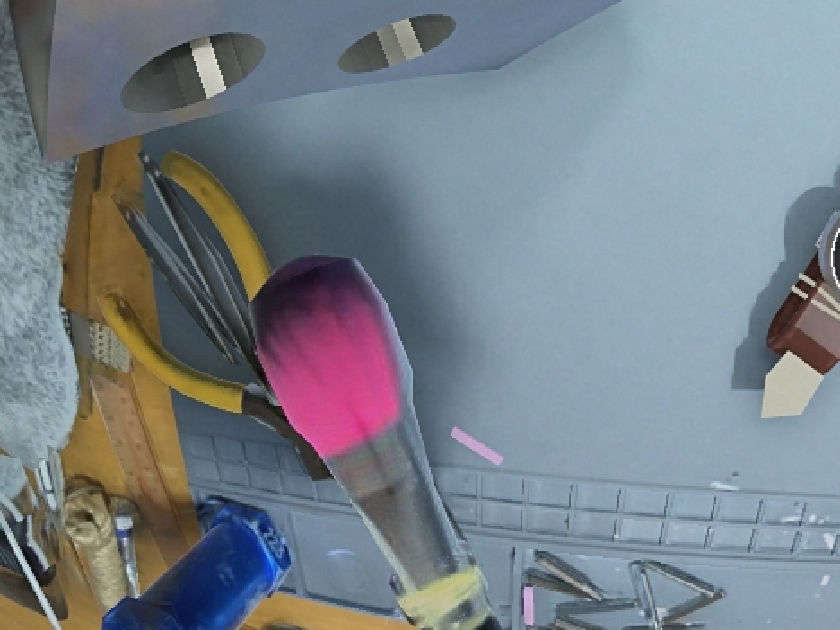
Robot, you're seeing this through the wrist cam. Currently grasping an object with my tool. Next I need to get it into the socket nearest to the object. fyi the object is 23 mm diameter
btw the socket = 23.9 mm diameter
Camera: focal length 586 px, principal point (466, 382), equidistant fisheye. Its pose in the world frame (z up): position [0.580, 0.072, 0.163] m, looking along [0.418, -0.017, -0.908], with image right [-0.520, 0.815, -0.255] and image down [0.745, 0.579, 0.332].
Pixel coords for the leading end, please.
(294, 263)
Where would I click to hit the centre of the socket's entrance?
(194, 75)
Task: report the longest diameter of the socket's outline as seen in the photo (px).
154
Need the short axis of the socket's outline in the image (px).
60
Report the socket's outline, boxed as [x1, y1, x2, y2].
[120, 32, 265, 113]
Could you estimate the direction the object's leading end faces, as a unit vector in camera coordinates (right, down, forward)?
[-0.39, -0.91, -0.10]
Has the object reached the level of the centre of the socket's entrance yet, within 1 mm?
No
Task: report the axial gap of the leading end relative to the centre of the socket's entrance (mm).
33.9
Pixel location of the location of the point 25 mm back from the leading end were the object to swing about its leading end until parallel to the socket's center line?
(350, 399)
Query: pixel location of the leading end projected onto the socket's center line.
(265, 271)
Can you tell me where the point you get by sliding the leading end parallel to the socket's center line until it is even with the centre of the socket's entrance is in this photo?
(228, 85)
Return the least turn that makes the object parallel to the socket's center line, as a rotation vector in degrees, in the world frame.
[-5, 4, -5]
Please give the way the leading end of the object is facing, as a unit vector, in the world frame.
[-0.52, -0.85, -0.11]
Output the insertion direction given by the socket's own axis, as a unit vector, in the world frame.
[-0.59, -0.81, 0.00]
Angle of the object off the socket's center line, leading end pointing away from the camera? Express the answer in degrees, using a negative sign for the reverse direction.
7.8
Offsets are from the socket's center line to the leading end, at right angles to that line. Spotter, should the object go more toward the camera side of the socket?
Yes
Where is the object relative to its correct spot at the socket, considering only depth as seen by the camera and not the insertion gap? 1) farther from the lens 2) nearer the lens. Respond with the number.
1
